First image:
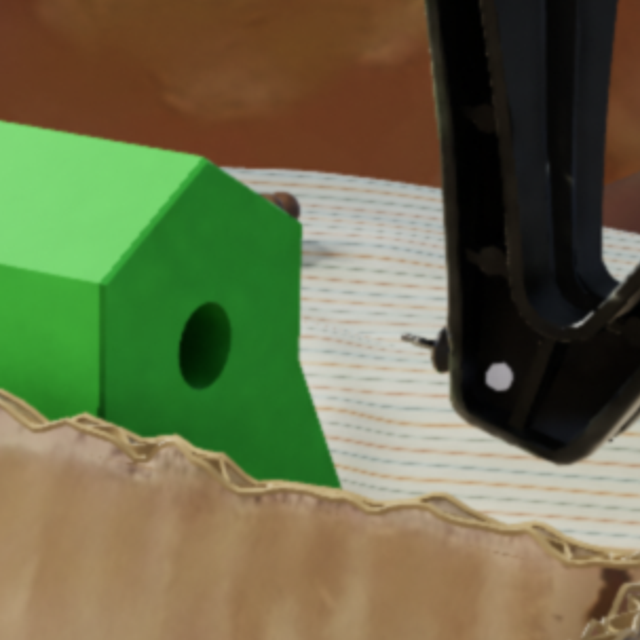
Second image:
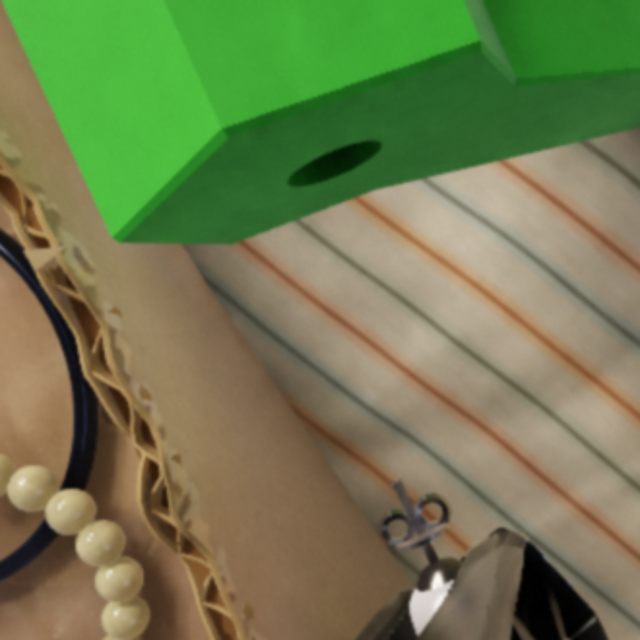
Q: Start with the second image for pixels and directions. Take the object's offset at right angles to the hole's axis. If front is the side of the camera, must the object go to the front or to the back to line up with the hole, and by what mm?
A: To the back, 4.6 mm.
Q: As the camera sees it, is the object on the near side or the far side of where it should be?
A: the near side
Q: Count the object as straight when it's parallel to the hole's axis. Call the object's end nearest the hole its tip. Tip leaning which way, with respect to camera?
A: Toward the camera.
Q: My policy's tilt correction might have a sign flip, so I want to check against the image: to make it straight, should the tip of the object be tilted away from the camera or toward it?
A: The tip should be tilted away from the camera.
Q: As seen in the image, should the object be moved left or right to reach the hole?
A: Right
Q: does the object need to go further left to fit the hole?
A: no
